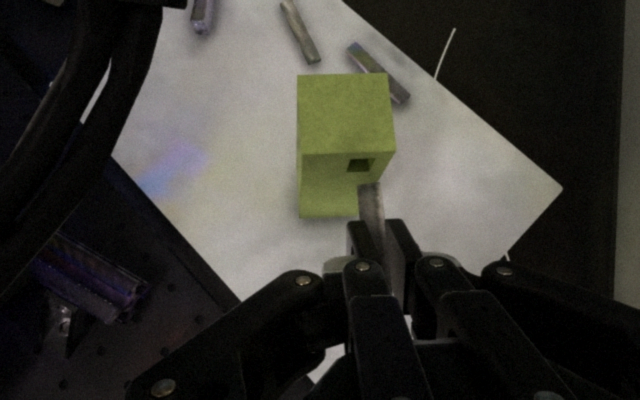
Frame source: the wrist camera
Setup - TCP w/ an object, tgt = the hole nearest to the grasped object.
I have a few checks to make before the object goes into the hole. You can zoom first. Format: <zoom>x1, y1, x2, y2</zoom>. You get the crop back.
<zoom>290, 130, 430, 270</zoom>
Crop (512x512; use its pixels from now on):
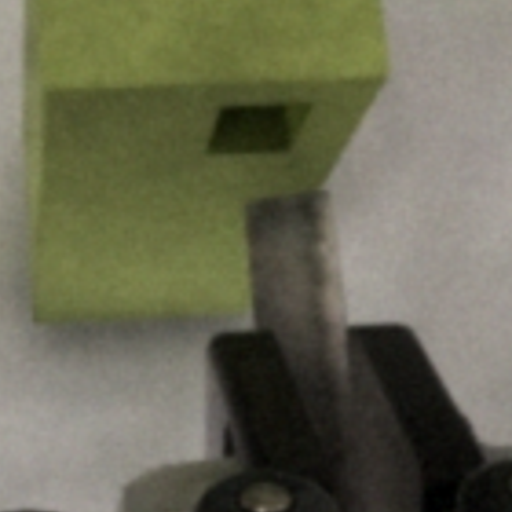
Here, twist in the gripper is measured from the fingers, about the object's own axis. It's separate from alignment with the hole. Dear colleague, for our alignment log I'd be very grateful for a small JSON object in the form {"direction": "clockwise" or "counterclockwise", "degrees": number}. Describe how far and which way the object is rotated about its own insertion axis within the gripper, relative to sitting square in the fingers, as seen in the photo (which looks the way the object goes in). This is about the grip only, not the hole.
{"direction": "counterclockwise", "degrees": 13}
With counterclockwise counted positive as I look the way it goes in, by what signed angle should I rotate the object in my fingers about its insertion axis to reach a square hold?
-13°
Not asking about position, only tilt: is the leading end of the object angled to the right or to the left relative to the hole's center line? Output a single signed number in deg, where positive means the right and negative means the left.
0
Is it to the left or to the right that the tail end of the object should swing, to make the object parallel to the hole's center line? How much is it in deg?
0 degrees
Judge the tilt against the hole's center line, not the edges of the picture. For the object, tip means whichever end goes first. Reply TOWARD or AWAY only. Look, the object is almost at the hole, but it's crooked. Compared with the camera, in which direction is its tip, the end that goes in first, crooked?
AWAY
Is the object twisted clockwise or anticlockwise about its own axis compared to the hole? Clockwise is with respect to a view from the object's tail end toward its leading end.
Anticlockwise
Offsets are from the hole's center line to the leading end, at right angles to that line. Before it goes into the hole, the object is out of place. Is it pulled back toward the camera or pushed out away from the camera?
Pushed out
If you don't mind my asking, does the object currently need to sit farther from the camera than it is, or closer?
closer
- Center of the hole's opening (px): [257, 130]
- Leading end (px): [291, 216]
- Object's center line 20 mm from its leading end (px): [308, 379]
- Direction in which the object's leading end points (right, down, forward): [-0.05, -0.93, 0.35]
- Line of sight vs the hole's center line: 70 degrees
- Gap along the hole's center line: 10 mm
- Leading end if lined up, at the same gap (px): [265, 210]
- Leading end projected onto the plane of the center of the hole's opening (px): [283, 136]
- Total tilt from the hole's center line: 5 degrees
